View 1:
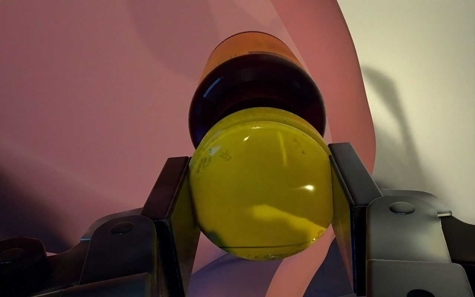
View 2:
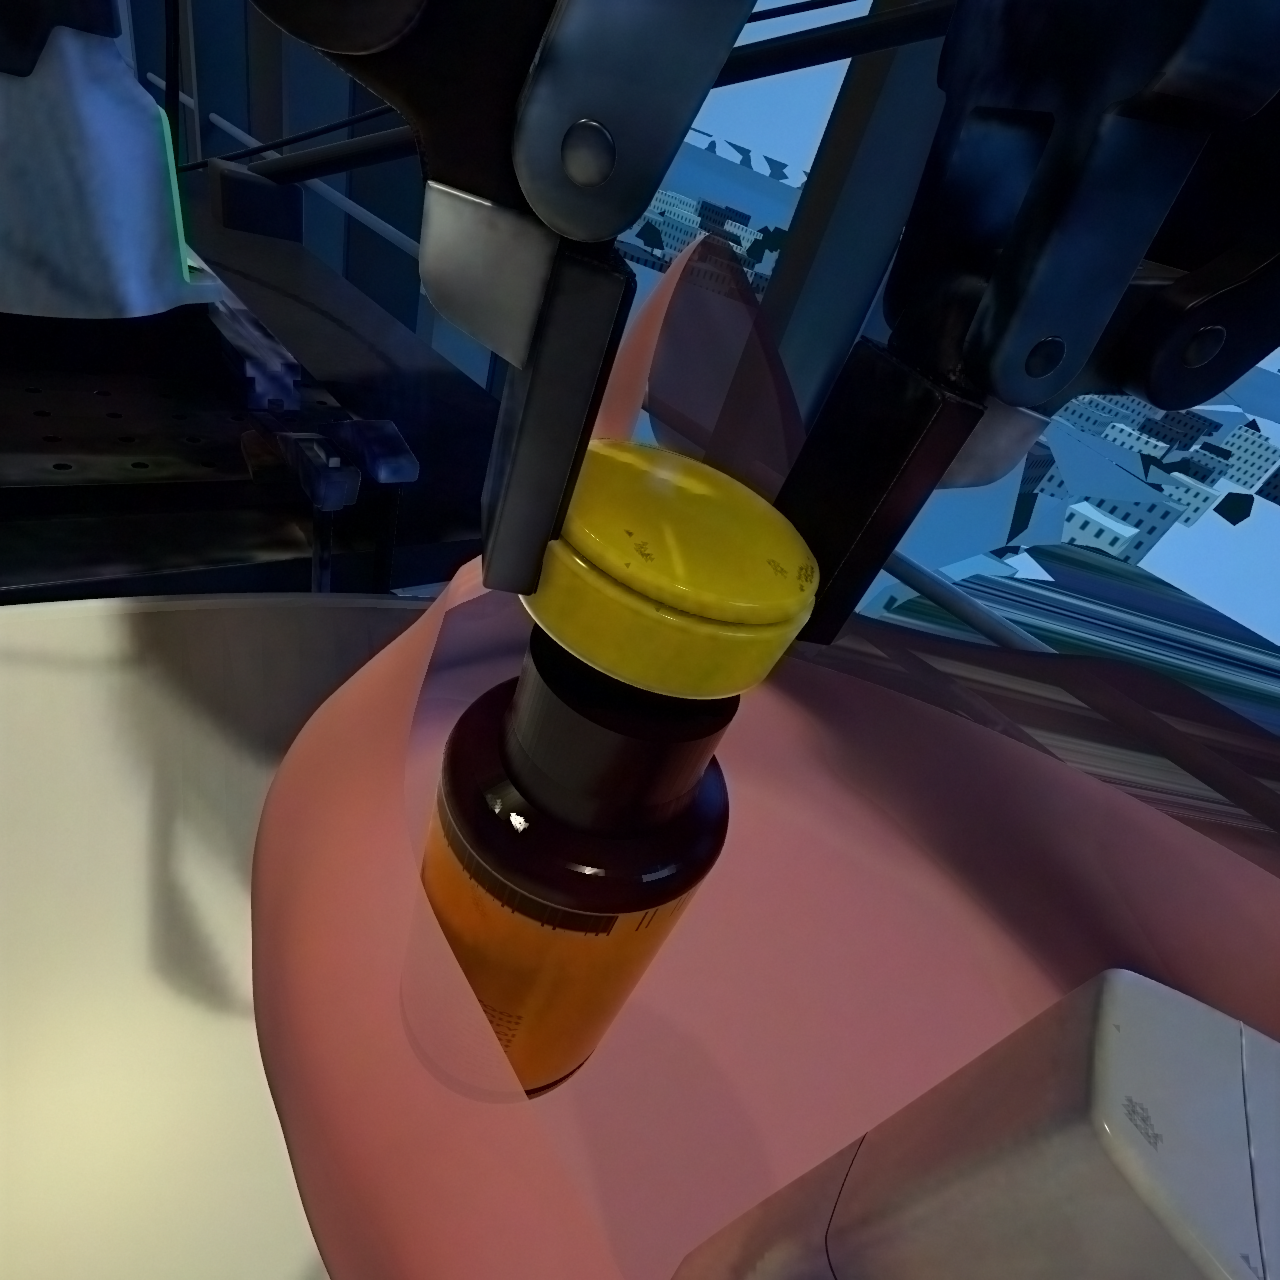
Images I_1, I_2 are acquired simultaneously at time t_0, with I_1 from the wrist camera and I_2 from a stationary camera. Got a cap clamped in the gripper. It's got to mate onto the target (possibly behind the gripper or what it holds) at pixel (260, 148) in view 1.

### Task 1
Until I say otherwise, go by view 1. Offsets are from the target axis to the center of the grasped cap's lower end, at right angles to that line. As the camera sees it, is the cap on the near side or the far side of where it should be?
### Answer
the far side
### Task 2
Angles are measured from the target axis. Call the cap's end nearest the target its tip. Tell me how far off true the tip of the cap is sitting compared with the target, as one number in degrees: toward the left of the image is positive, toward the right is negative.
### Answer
-3°
